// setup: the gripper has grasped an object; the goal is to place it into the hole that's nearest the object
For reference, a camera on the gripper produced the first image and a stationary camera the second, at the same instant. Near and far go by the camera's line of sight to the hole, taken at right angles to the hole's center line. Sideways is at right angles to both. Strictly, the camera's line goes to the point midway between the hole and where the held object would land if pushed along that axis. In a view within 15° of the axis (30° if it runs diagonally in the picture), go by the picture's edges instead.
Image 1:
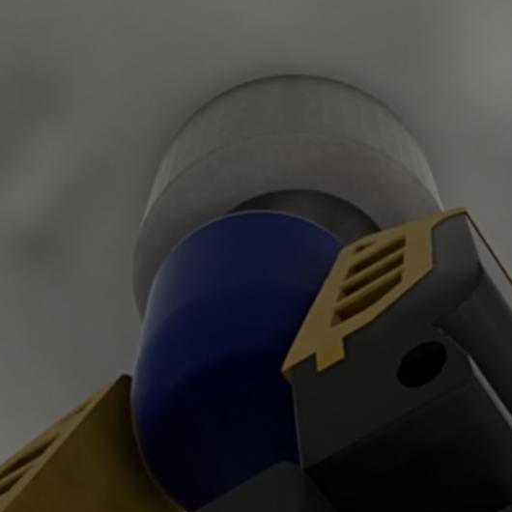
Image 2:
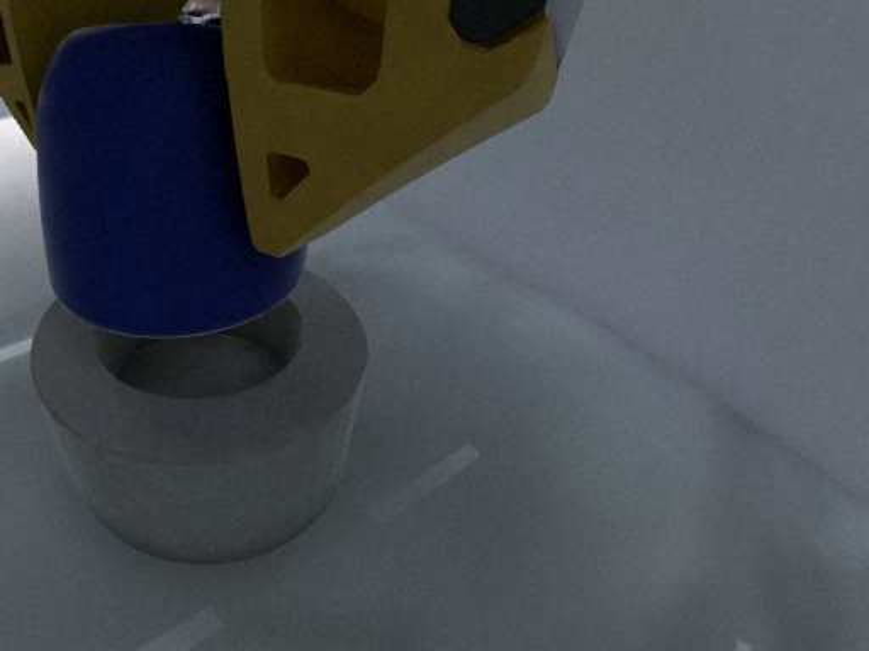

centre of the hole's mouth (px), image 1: (295, 281)
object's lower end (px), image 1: (259, 305)
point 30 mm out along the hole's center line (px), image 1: (296, 370)
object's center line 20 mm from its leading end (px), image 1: (259, 370)
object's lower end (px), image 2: (177, 267)
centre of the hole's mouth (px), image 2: (197, 320)
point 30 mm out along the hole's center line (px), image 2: (200, 175)
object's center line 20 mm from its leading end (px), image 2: (180, 148)
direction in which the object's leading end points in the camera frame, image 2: [-0.24, 0.83, 0.50]
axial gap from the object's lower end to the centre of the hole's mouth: 16.7 mm
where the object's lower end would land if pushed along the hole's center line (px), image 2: (181, 347)
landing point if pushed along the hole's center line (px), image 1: (262, 260)
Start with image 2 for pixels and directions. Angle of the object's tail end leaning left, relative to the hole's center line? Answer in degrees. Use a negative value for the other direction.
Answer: 1
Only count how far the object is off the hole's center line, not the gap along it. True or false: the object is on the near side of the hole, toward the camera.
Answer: True
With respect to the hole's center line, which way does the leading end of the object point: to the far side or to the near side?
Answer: near side
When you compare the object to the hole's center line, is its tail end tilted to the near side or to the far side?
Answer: far side
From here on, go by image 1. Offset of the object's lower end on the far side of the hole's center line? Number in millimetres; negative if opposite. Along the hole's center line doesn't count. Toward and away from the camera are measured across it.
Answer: -5.1
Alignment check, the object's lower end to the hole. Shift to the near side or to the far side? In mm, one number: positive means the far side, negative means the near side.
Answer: 5.1
